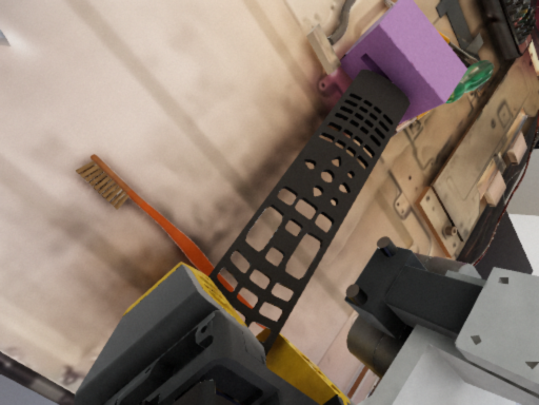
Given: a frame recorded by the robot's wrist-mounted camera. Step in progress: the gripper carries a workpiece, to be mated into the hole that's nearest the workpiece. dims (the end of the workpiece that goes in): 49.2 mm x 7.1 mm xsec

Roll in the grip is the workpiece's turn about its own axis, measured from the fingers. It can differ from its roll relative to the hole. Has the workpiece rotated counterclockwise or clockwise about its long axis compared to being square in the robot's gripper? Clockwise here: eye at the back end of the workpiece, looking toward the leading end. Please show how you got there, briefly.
Across its leading end, its midline runs from (374, 74) to (400, 92)
Square in the fingers, that would run from (379, 70) to (394, 96)
So it's rolled about 26° counterclockwise
So: counterclockwise
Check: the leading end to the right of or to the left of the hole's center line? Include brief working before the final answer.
Leading end at (387, 83), hole at (382, 77)
Gap along the axis ≈ 3.2 mm
Pushed straight in, it lands at (389, 81)
Its miss has a component of 6.9 px right
Scale that way ≈ 1.18 px/mm
Offset = 6.9 / 1.18 = 5.8 mm
So: right
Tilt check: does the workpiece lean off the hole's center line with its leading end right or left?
left
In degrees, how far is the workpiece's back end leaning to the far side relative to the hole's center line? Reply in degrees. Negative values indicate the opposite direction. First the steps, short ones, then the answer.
If it were straight, the workpiece would be seen about 44° from end-on
It's seen about 37° from end-on
Its back end leans 44 - 37 = 7° to the near side, so its leading end points to the far side
So: -7
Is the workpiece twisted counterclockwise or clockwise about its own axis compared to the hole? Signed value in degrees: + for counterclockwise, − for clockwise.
14
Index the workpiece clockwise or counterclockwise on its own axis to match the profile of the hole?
clockwise
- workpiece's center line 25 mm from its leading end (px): (375, 101)
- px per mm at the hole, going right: 1.2
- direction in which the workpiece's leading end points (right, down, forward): [0.53, -0.73, 0.42]
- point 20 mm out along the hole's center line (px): (371, 92)
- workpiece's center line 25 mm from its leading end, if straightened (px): (372, 102)
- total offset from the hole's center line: 5.9 mm
